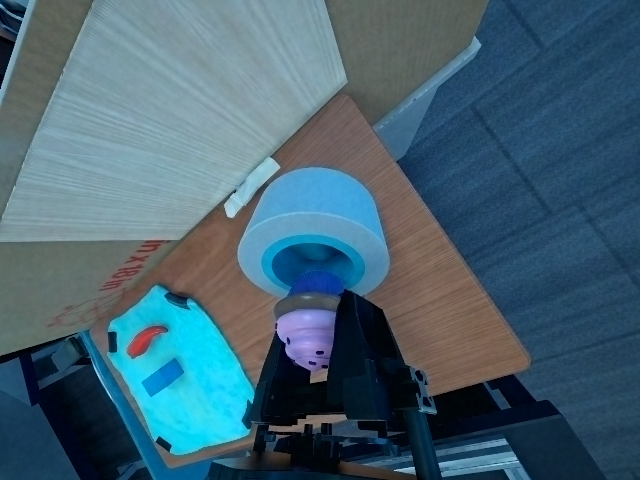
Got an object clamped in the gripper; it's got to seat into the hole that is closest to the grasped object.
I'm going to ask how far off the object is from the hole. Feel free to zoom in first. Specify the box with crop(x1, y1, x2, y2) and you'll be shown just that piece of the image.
crop(210, 170, 430, 390)
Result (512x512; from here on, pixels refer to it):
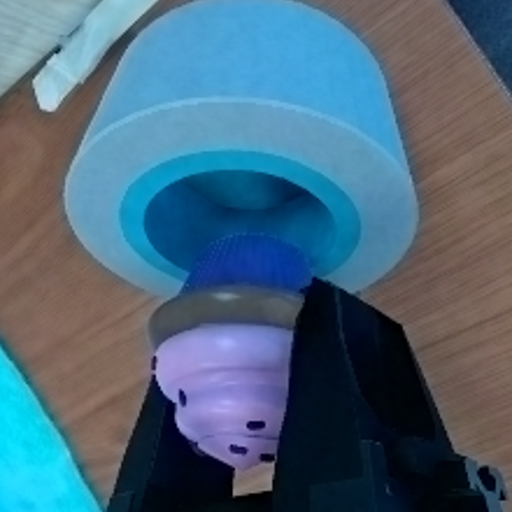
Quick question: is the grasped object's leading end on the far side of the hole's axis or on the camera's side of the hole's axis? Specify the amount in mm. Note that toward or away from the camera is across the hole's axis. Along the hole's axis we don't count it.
10 mm to the far side
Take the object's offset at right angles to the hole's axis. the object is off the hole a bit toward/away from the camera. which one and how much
away, 10 mm
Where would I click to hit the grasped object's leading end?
(253, 261)
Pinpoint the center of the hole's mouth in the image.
(240, 235)
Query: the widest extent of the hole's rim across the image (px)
194
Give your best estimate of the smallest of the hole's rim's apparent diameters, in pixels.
113
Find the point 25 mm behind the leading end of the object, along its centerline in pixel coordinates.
(249, 348)
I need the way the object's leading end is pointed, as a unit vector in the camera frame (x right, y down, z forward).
[0.04, -0.70, 0.71]
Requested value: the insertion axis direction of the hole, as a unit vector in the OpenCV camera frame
[0.05, -0.71, 0.70]
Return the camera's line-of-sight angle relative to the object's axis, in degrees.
58
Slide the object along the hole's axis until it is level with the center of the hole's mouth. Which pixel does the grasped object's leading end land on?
(253, 257)
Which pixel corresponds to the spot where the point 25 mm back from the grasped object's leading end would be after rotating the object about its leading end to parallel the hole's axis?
(248, 348)
